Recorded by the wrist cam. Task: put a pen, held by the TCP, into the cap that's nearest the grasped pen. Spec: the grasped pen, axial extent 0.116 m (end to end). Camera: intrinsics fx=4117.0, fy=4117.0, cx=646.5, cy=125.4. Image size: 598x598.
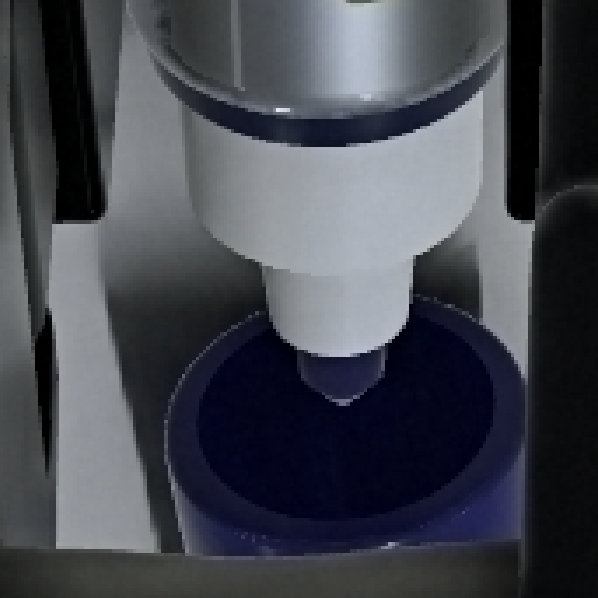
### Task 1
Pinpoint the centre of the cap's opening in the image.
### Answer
[345, 410]

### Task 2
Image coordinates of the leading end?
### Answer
[343, 407]

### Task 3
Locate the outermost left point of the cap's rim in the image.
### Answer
[196, 432]

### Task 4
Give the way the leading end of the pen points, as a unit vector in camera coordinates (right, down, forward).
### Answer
[-0.02, 0.75, 0.66]

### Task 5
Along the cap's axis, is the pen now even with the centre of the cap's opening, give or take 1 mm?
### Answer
yes

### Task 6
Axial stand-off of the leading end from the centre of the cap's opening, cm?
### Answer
0.1 cm

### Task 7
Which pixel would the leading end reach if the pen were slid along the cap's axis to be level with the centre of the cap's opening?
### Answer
[344, 417]

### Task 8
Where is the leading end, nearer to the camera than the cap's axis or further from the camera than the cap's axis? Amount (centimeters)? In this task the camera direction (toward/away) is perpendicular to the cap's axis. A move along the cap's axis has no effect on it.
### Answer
0.0 cm

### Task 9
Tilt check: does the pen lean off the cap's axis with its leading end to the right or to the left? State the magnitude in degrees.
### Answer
4° left

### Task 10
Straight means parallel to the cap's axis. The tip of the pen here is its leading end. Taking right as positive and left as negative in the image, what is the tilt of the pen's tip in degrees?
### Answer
-4°
